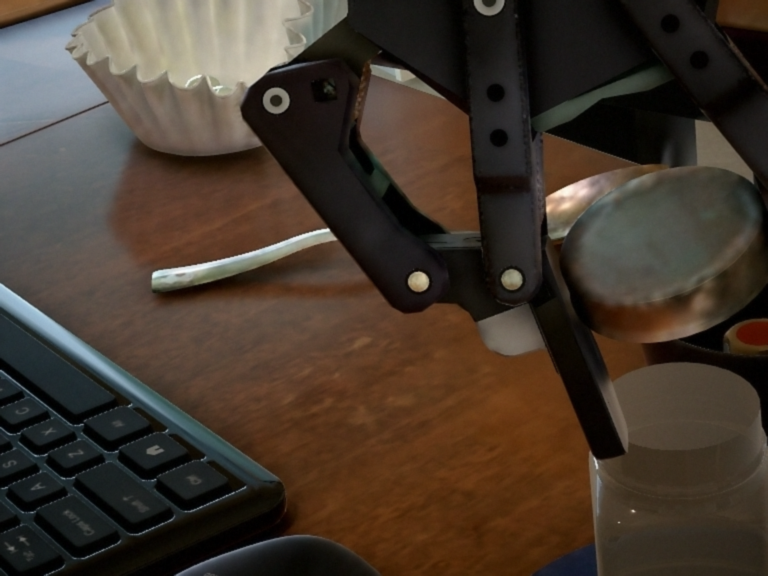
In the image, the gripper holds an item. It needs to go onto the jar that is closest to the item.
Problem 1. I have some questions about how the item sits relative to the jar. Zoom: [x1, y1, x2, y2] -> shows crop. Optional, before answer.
[358, 140, 768, 550]
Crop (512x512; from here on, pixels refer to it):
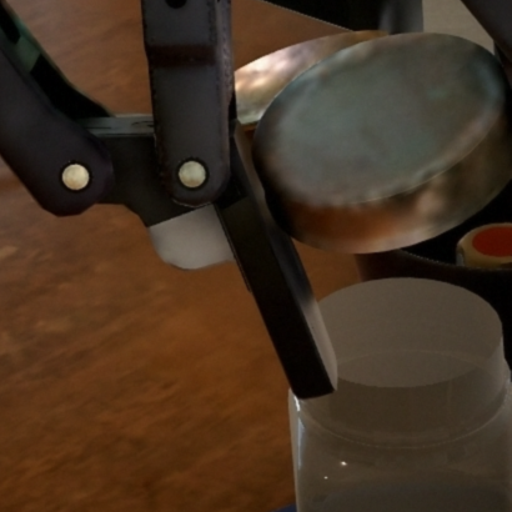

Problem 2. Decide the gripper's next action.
Tilt the item's rear end 14 deg right and 10 deg farther from the camera, pivoting on its bottom. Move the item 9 mm farther from the camera. Then push it straight on.

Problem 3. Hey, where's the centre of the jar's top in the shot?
[399, 329]

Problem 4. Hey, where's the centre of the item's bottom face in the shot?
[395, 161]

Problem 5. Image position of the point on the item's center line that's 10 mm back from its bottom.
[377, 117]

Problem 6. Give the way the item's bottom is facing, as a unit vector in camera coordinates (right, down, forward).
[0.38, 0.74, 0.56]

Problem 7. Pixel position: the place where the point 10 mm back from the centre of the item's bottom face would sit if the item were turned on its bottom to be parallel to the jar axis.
[392, 109]

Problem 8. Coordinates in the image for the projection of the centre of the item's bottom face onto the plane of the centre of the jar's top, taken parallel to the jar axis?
[405, 356]
